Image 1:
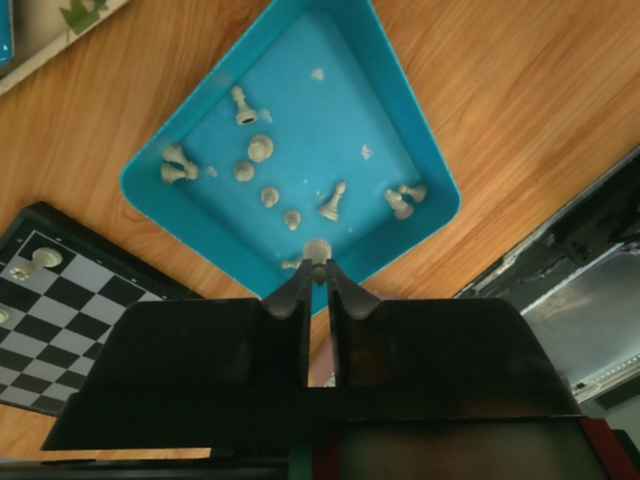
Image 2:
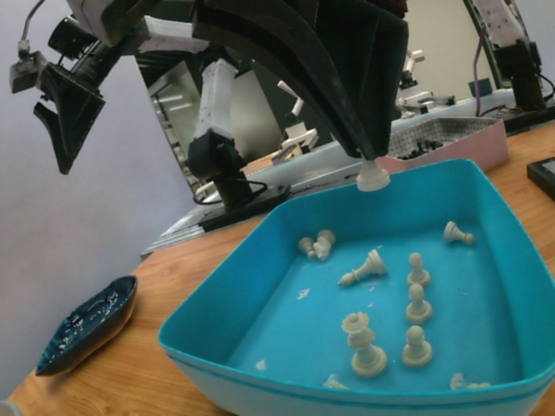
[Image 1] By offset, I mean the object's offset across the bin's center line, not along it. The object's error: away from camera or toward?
Away from the camera.
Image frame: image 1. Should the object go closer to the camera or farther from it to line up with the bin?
Closer
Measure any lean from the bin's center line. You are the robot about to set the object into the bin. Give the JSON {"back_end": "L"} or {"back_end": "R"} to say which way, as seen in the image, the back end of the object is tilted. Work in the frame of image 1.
{"back_end": "L"}
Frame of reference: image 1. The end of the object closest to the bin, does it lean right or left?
It leans right.
